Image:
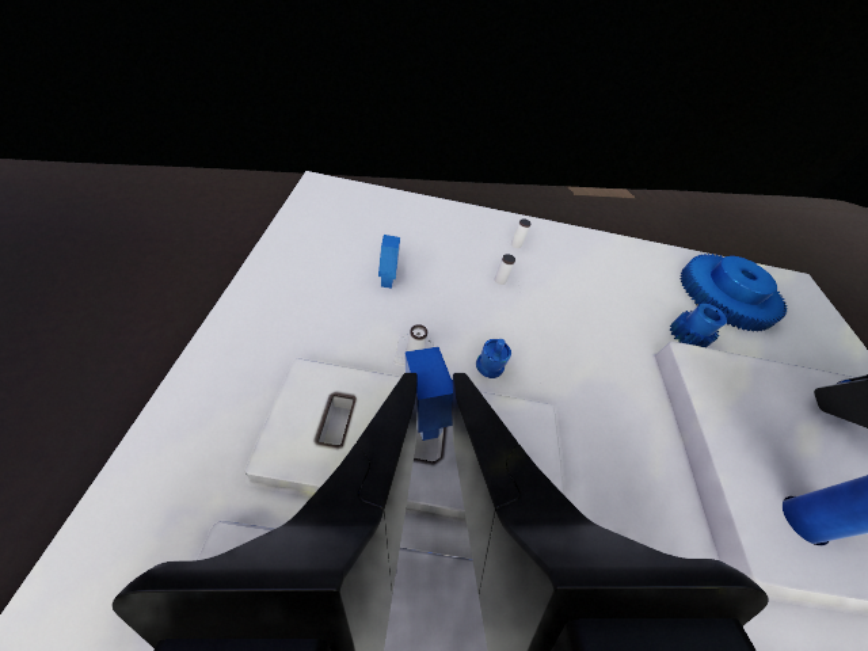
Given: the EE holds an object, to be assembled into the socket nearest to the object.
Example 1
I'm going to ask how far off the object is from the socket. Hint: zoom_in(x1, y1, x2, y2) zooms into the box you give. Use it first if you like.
zoom_in(330, 340, 480, 490)
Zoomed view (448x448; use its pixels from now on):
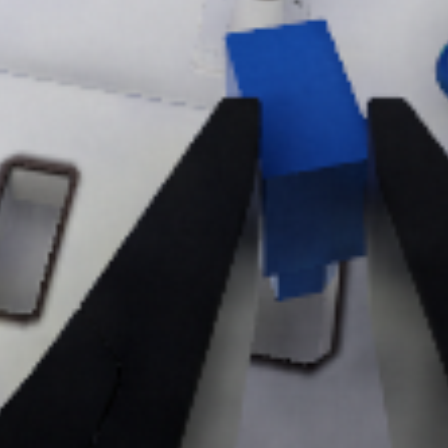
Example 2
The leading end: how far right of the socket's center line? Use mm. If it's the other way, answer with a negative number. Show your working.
Leading end at [292, 236], socket at [296, 285]
Gap along the axis ≈ 13.9 mm
Pushed straight in, it lands at [278, 282]
Its miss has a component of 18.3 px left
Scale that way ≈ 7.52 px/mm
Offset = 18.3 / 7.52 = 2.4 mm
Answer: -2.4
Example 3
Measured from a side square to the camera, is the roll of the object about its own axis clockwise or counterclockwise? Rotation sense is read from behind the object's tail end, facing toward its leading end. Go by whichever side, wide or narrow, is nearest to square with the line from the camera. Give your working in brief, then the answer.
Across its leading end, its midline runs from [261, 242] to [323, 230]
Square to the camera, that would run from [260, 235] to [324, 237]
So it's rolled about 15° counterclockwise
Answer: counterclockwise
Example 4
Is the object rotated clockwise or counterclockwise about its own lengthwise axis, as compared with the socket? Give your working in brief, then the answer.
Across its leading end, its midline runs from [261, 242] to [323, 230]
Matched to the socket, that would run from [260, 233] to [324, 239]
So it's rolled about 20° counterclockwise
Answer: counterclockwise
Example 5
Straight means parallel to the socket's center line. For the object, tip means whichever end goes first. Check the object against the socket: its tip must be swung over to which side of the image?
Left
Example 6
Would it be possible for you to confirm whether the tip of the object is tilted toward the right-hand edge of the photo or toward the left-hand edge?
It is tilted toward the right-hand edge.
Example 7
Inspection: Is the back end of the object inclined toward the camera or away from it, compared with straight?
The back end is inclined 8° away from the camera.
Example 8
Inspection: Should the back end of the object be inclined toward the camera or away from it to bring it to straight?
The back end should be inclined 8° toward the camera.
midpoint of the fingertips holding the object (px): [301, 134]
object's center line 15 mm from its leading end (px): [294, 158]
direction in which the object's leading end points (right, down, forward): [-0.03, 0.76, 0.65]
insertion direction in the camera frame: [-0.15, 0.62, 0.77]
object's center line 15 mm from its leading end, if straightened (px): [310, 178]
